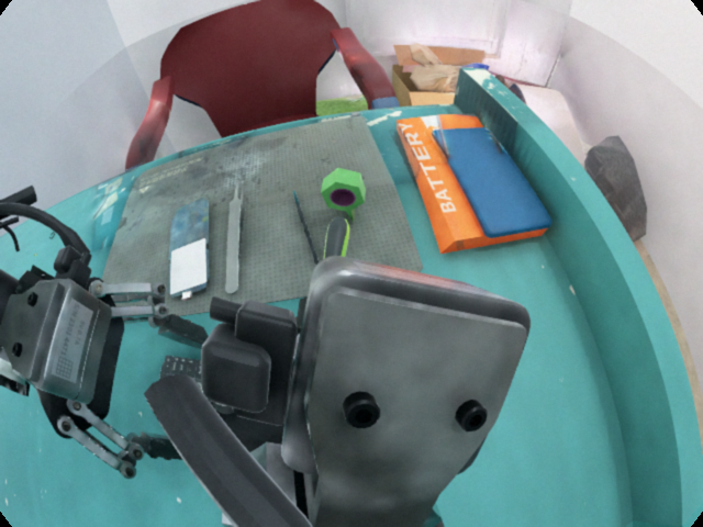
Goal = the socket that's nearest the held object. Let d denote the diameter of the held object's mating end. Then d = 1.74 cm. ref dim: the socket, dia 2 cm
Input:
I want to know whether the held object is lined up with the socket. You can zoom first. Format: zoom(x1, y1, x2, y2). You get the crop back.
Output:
zoom(280, 160, 390, 270)
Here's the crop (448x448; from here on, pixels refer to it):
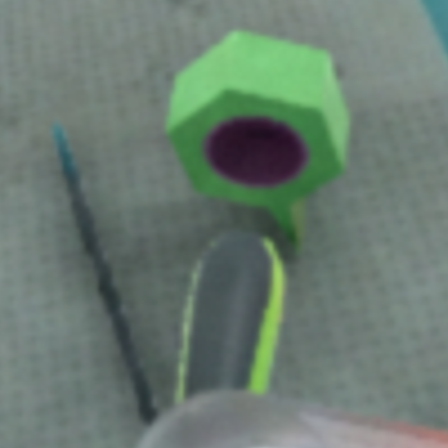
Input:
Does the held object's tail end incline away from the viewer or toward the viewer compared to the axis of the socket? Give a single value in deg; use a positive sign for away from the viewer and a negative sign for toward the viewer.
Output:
1.1
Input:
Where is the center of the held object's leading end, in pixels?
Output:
(244, 246)
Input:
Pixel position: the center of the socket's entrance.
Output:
(255, 152)
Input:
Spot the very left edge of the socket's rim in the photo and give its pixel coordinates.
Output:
(207, 147)
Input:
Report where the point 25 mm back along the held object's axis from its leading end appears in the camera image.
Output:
(229, 352)
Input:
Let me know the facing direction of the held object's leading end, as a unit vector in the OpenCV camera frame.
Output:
[0.09, -0.86, 0.50]
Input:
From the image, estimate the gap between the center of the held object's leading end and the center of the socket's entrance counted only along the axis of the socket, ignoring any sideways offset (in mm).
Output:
25.5 mm
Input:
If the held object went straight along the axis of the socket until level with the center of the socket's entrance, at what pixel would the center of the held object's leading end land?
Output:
(256, 152)
